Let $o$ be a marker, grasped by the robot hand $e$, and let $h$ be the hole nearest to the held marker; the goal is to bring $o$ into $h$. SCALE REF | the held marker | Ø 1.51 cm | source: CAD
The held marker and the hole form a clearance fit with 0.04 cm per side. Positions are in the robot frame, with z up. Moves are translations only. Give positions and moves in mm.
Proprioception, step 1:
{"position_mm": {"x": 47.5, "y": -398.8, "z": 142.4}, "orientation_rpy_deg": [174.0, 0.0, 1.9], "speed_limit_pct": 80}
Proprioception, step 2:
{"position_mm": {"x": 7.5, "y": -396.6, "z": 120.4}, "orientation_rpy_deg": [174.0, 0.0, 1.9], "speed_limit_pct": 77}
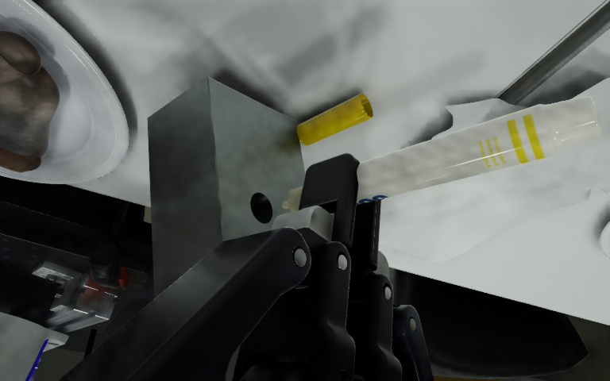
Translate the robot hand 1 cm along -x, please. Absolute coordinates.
{"x": -2.5, "y": -396.6, "z": 120.4}
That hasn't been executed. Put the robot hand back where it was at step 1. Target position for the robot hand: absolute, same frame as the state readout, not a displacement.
{"x": 47.5, "y": -398.8, "z": 142.4}
